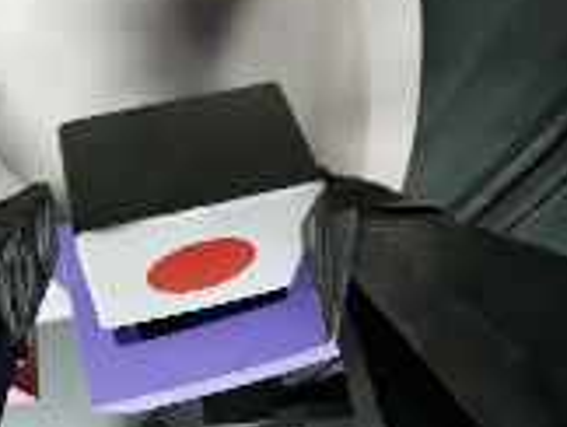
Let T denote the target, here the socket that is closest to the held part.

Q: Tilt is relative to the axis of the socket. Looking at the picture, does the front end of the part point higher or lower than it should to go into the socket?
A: lower

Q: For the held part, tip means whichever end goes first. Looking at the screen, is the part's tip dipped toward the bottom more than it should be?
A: Yes

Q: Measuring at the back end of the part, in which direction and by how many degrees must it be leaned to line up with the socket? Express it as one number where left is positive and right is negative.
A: +11°

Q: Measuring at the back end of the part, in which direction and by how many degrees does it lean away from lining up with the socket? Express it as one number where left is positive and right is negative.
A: -11°

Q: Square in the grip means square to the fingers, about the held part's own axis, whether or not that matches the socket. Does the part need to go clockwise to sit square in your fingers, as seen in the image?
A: Yes

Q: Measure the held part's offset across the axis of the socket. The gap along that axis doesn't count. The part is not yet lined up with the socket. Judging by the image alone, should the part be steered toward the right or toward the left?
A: Toward the left

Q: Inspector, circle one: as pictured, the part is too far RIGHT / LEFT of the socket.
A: Right

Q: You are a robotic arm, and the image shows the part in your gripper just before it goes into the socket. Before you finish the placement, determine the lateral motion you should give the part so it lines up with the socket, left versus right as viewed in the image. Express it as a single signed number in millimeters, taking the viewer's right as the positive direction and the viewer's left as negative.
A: -1.9 mm
